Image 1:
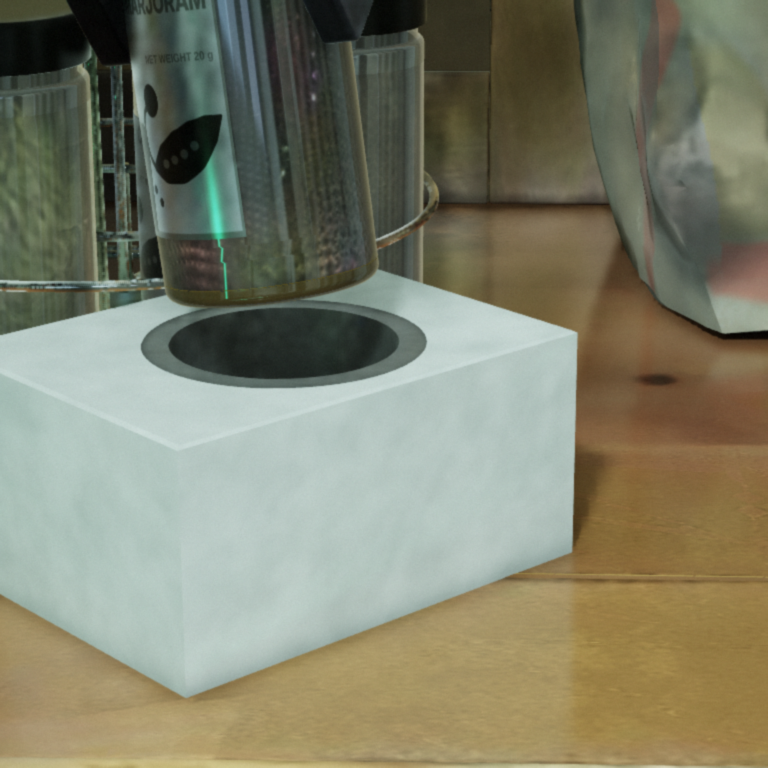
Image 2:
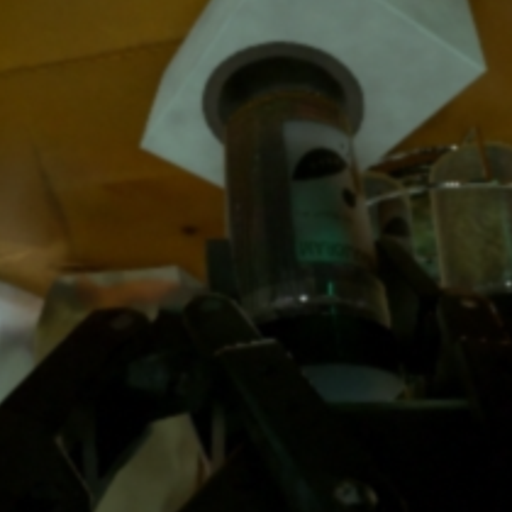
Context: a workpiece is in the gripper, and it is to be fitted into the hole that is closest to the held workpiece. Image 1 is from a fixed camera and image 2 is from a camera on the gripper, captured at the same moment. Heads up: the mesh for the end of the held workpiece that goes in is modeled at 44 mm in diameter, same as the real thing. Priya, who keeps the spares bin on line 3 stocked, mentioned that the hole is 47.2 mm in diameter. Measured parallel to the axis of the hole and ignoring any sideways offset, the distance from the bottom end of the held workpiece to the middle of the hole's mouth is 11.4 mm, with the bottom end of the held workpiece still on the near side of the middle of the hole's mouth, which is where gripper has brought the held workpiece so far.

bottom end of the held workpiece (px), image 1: (273, 287)
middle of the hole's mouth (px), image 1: (284, 341)
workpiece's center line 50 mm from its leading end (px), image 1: (240, 41)
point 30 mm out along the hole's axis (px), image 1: (281, 199)
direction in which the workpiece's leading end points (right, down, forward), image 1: [0.12, 0.97, 0.21]
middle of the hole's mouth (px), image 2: (281, 111)
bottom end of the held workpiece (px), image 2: (285, 133)
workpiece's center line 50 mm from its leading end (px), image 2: (299, 257)
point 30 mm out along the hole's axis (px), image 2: (275, 170)
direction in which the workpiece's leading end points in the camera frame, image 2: [-0.03, -0.80, 0.60]
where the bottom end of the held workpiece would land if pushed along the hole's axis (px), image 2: (287, 112)
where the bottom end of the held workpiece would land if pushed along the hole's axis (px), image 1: (274, 340)
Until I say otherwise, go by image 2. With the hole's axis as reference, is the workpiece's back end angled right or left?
right
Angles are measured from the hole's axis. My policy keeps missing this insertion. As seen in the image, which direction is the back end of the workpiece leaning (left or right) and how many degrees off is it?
Right, 9 degrees
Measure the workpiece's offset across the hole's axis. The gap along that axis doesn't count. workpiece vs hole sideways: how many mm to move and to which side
2.2 mm, left
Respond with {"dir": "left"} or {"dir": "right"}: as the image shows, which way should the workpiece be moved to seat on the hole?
{"dir": "left"}
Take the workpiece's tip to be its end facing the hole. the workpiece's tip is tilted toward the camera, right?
yes
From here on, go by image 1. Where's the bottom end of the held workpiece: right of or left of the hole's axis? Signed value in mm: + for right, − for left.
-1.9
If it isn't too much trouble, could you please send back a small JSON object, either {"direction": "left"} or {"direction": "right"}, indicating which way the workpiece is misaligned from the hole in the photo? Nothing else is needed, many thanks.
{"direction": "left"}
